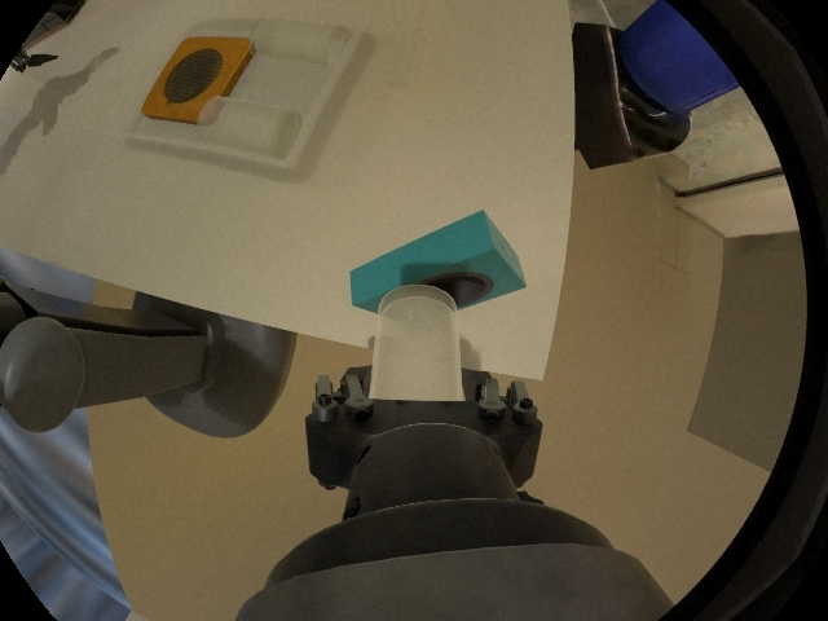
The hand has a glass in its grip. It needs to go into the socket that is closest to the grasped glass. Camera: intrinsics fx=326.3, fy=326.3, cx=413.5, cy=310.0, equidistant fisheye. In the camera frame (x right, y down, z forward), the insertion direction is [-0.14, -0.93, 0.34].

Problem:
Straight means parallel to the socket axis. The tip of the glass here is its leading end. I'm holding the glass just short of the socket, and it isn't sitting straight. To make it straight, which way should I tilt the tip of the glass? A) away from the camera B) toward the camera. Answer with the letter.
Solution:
B
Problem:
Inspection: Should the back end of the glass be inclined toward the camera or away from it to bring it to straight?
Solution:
The back end should be inclined 18° away from the camera.
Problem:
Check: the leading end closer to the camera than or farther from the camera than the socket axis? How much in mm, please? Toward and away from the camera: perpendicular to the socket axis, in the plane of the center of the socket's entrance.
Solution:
Can't tell exactly from this view: probably between 9.0 mm closer and 4.0 mm farther. A closer look or another angle would help.
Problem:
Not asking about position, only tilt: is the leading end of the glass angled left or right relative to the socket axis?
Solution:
Right
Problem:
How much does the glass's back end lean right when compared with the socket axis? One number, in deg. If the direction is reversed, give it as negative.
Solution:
-7
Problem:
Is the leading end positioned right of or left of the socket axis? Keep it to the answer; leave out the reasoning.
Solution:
Left
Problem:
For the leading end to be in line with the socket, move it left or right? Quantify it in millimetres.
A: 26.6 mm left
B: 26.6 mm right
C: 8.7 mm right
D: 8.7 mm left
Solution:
B
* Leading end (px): (417, 308)
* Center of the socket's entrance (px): (448, 293)
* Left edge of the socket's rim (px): (411, 299)
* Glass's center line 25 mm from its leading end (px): (417, 334)
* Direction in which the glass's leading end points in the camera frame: [0.02, -0.79, 0.61]
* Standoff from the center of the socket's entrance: 10.4 mm
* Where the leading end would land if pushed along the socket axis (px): (416, 296)
